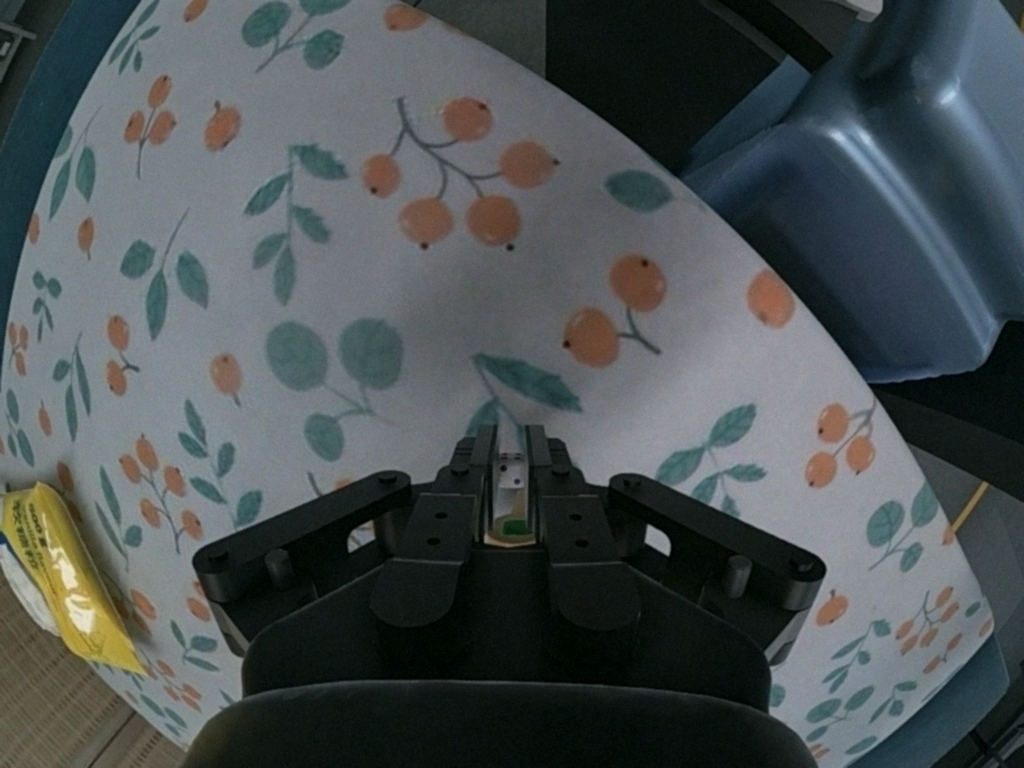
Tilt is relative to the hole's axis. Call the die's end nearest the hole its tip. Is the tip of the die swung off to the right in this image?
No.
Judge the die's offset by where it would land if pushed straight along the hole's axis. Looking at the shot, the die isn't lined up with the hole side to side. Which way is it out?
Left
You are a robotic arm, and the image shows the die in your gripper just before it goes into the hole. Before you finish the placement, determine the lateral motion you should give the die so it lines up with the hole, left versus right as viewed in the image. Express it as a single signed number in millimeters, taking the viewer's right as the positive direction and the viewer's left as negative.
+1.5 mm
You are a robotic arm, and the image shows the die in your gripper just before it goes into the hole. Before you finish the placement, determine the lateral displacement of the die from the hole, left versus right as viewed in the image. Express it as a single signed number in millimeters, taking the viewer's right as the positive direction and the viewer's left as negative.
-1.5 mm
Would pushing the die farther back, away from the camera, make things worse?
Yes
